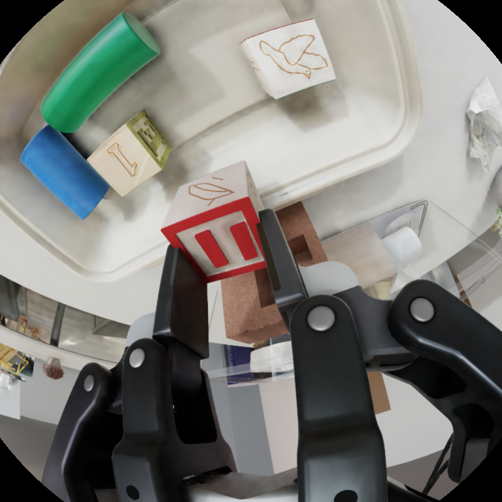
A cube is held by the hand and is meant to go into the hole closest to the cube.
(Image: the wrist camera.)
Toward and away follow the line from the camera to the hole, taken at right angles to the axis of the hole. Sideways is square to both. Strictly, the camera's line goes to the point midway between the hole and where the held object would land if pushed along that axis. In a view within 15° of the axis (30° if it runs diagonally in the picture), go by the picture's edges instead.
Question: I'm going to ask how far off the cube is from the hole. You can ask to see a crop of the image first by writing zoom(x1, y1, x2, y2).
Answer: zoom(130, 190, 330, 390)
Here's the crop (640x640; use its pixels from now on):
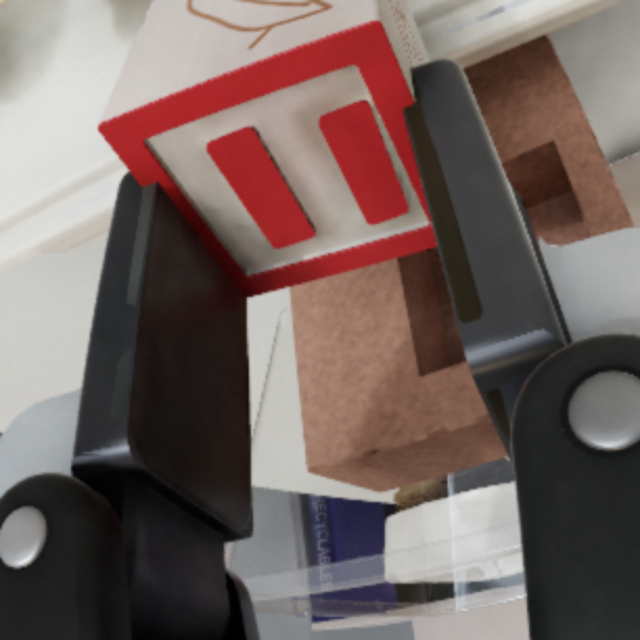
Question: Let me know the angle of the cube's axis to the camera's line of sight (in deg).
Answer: 50°
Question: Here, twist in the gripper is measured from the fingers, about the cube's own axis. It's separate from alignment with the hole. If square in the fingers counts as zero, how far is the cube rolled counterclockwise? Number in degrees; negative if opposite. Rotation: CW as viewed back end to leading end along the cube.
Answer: -5
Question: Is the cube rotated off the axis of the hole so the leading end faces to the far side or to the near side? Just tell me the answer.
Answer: Near side
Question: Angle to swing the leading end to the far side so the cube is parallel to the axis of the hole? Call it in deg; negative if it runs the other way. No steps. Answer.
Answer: 5
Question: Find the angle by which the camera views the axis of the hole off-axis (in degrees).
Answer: 33°
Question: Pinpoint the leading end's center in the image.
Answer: [345, 185]
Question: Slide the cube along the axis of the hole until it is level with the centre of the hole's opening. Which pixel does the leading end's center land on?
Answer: [456, 292]
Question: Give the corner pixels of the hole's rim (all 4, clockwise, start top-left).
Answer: [388, 212], [553, 139], [615, 304], [419, 377]
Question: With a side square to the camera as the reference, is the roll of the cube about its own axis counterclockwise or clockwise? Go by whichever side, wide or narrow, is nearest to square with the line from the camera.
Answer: Clockwise
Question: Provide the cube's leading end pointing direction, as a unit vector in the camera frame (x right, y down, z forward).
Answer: [0.33, 0.67, 0.67]
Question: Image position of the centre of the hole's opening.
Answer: [490, 254]
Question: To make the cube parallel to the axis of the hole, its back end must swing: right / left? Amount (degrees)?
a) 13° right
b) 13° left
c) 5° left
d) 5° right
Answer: b
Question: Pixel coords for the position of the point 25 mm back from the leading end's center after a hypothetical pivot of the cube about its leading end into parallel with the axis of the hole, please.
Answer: [227, 71]
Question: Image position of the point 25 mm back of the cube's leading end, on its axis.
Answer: [261, 33]
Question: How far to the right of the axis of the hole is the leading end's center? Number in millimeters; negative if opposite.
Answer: -9.0
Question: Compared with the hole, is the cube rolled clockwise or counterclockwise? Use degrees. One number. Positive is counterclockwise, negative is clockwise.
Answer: -1
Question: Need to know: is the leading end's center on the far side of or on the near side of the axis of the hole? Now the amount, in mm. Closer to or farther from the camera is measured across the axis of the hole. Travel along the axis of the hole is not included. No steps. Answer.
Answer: Near side, 0.8 mm
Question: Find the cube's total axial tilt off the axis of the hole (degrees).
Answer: 14°
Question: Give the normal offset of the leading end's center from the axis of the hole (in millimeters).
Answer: 9.0 mm
